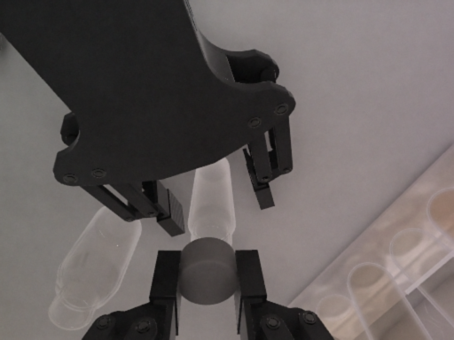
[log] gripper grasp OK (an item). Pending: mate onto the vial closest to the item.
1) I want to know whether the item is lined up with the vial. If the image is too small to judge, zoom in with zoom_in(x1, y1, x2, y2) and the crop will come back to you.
zoom_in(160, 200, 260, 300)
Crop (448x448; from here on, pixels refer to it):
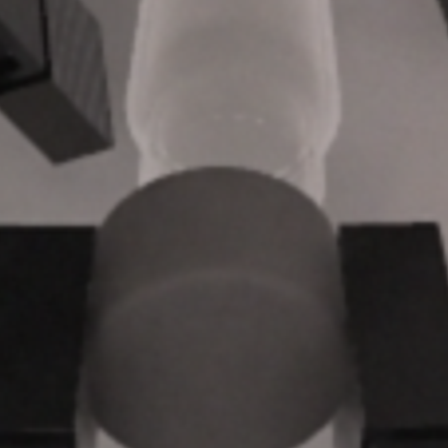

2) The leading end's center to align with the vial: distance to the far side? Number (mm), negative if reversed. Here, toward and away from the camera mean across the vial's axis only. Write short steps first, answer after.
Leading end at (215, 261), vial at (232, 195)
Gap along the axis ≈ 8.5 mm
Pushed straight on, it lands at (217, 197)
Its miss has a component of 2.4 px to the far side
Scale that way ≈ 9.55 px/mm
Offset = 2.4 / 9.55 = 0.3 mm
Final answer: -0.3

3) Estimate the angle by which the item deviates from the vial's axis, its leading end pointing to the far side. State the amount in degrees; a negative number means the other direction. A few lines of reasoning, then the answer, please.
Leading end at (215, 261)
10 mm back along its center line: (215, 356)
If it were straight, that would be at (212, 349)
The difference has a component of 6.4 px to the far side
At about 10.51 px/mm, that's 6.4 / 10.51 = 0.6 mm
Its tail end leans asin(0.6 / 10) = 3° that way, so its leading end points to the near side
Final answer: -3

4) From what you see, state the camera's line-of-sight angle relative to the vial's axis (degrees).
37°

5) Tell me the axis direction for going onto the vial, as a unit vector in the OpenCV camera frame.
[-0.04, -0.39, 0.92]

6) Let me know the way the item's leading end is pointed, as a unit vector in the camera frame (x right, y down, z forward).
[-0.05, -0.45, 0.89]

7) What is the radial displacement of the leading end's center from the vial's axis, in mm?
1.4 mm
